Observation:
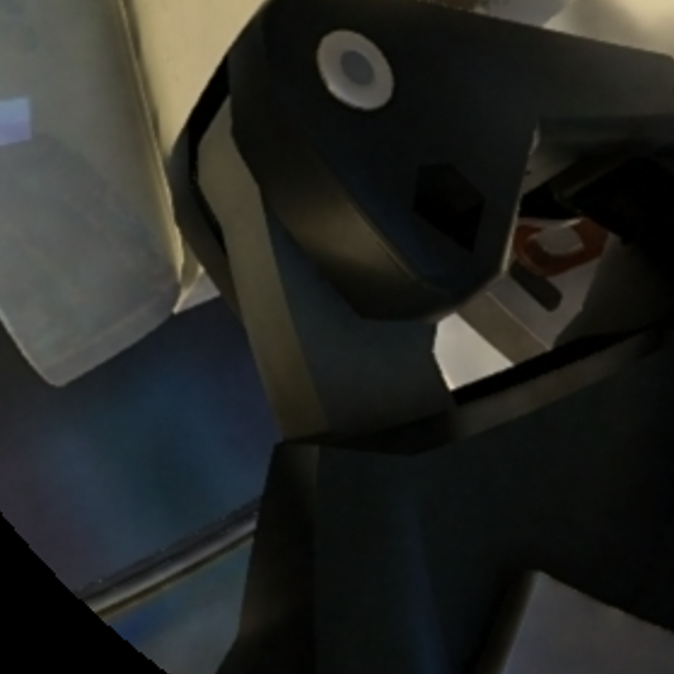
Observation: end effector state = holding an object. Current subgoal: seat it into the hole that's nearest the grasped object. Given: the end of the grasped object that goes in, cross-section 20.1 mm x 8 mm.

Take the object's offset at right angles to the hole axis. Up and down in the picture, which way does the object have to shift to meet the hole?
Down
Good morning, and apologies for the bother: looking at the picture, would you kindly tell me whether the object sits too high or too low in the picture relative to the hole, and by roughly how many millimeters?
Too high, by 10 mm
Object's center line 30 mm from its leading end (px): [583, 230]
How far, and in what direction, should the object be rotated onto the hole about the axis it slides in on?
8 degrees counterclockwise
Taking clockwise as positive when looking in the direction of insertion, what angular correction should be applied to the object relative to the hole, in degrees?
-8°
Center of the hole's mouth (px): [536, 284]
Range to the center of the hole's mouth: 20.7 cm
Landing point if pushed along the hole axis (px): [510, 259]
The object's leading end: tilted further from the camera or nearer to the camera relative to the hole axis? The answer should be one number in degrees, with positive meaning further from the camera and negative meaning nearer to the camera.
-1
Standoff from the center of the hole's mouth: 8 mm
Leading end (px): [524, 254]
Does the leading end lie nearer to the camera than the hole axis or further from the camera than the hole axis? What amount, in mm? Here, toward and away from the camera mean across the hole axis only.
Nearer, 5 mm
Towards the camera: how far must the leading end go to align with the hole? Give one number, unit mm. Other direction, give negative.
-5
